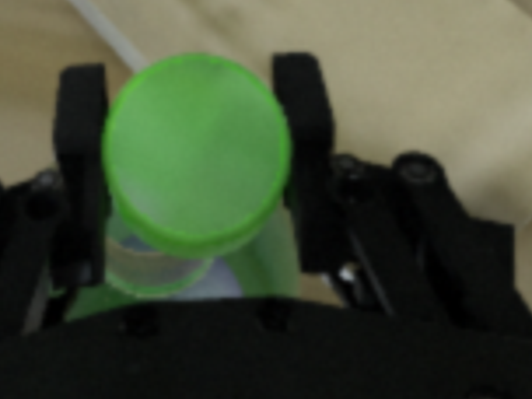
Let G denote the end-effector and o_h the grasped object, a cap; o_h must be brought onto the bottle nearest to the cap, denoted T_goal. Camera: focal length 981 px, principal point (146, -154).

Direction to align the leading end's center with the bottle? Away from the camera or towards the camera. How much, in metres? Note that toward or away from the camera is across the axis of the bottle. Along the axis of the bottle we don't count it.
towards, 0.0019 m
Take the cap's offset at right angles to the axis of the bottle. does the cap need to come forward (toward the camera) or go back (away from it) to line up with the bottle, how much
forward, 1.9 mm
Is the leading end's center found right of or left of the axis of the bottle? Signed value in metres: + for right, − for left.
+0.0078
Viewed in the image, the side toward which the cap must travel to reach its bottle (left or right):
Left
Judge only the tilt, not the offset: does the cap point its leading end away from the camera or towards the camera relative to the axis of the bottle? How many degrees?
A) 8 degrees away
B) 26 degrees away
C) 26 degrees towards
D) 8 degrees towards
A
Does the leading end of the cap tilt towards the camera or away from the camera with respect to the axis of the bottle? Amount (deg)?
away, 8 degrees
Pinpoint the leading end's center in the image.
(194, 164)
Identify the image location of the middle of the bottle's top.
(150, 187)
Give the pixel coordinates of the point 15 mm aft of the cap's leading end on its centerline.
(193, 145)
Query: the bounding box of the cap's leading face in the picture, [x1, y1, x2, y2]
[106, 76, 283, 259]
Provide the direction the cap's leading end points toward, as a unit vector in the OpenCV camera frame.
[0.05, 0.47, 0.88]
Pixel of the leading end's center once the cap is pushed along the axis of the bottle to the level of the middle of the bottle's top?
(194, 173)
